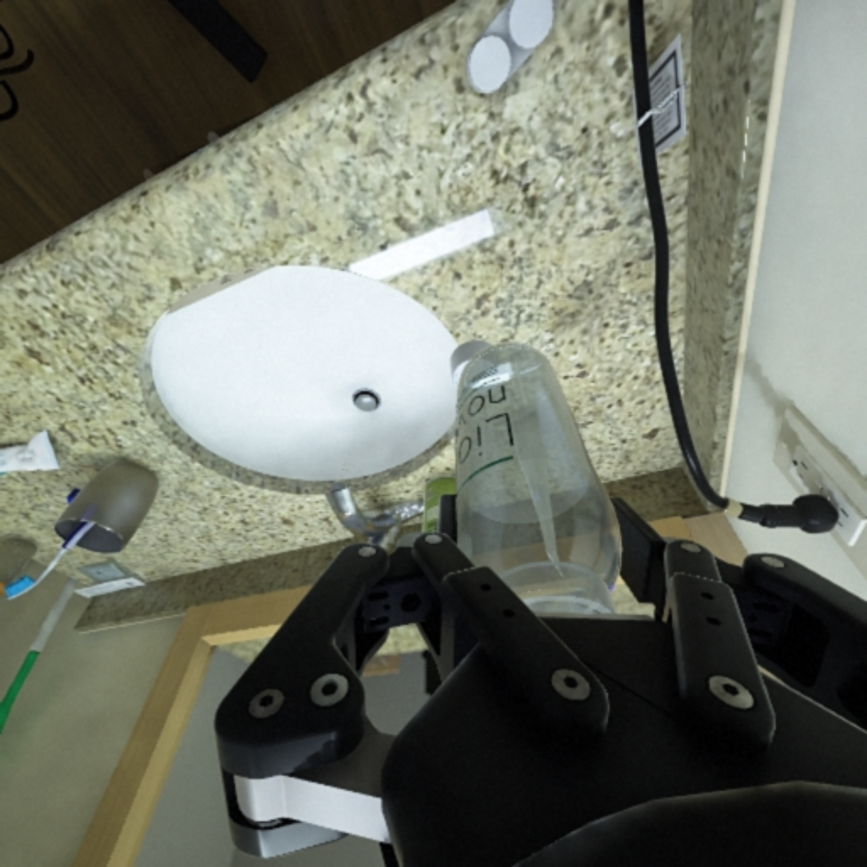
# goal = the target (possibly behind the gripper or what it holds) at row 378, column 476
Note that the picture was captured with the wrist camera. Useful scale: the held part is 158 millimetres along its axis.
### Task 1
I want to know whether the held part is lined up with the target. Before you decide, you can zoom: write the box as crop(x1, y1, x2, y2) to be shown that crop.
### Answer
crop(270, 210, 680, 620)
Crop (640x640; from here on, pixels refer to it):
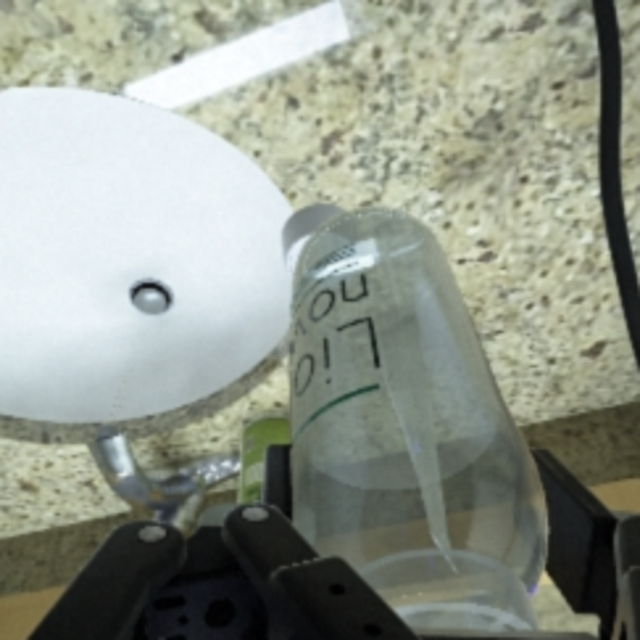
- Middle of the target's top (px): (322, 263)
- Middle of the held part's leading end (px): (367, 272)
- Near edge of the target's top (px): (317, 231)
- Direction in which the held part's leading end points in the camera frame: [0.04, -0.62, 0.78]
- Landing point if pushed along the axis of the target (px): (358, 218)

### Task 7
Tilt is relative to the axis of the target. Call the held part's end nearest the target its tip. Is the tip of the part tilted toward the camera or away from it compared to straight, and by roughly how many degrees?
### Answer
Away from the camera, 6°

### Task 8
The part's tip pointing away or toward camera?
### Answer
away

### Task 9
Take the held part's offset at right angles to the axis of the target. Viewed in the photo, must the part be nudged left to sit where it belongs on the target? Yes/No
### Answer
Yes

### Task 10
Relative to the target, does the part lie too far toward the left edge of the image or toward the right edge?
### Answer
It lies too far toward the right edge.

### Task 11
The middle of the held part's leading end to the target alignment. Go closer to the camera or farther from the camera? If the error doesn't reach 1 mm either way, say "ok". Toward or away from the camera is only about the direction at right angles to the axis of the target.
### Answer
Farther

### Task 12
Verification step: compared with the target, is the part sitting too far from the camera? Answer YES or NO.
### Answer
NO

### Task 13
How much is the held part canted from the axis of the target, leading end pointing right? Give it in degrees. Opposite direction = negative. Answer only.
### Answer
0

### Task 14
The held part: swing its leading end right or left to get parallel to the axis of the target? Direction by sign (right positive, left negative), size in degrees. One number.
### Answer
0
